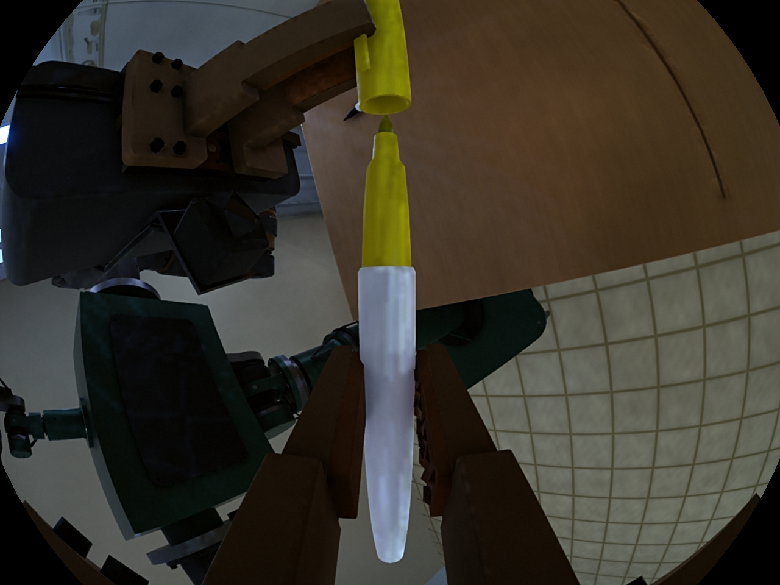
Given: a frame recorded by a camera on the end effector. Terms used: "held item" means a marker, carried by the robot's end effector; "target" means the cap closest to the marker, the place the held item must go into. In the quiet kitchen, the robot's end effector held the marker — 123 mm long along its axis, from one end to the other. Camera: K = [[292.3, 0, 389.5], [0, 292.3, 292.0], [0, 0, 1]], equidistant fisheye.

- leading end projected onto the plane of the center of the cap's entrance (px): (384, 98)

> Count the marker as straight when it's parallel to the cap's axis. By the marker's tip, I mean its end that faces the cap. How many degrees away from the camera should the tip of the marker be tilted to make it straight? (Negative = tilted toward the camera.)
-10.4°

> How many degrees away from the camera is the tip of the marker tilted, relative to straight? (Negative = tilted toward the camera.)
10.4°
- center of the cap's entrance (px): (385, 105)

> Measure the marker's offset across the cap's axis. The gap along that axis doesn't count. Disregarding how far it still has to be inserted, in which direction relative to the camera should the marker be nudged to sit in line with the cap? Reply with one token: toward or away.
away
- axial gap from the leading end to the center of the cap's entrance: 4.8 mm
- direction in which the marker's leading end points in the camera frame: [-0.01, -1.00, -0.04]
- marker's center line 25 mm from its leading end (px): (386, 216)
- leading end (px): (385, 115)

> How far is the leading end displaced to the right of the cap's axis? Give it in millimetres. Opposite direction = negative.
-0.1

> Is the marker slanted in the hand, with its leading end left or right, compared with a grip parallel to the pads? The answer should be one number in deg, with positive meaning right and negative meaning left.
0.1
